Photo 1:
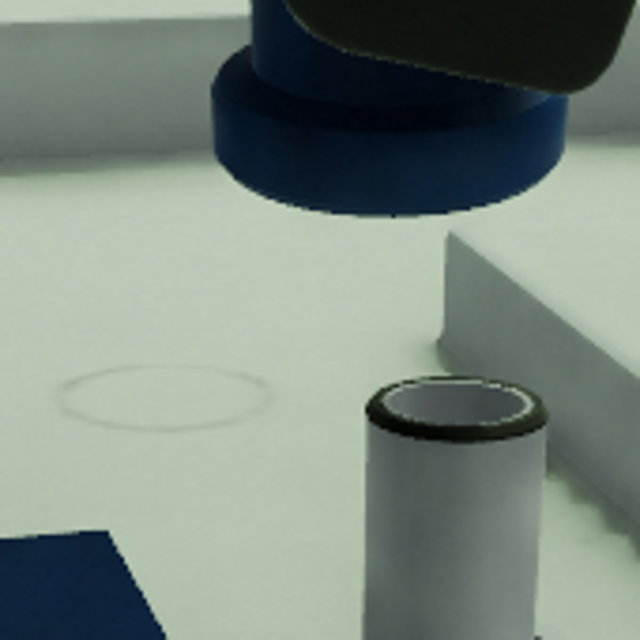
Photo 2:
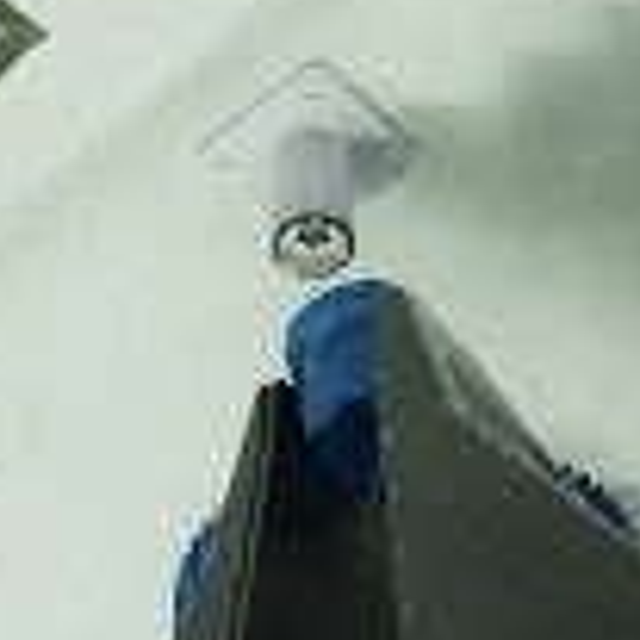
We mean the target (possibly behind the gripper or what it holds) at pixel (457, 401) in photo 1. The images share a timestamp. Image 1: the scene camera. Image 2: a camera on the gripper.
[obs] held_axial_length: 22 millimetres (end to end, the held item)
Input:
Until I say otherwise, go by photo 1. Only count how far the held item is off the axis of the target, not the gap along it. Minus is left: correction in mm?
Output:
3.3 mm
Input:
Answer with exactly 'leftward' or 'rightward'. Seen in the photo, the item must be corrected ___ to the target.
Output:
rightward
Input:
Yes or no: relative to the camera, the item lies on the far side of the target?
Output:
No
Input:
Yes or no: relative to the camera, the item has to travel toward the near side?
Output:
No
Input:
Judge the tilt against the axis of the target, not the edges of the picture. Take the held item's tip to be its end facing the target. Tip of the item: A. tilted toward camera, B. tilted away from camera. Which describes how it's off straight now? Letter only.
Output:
B
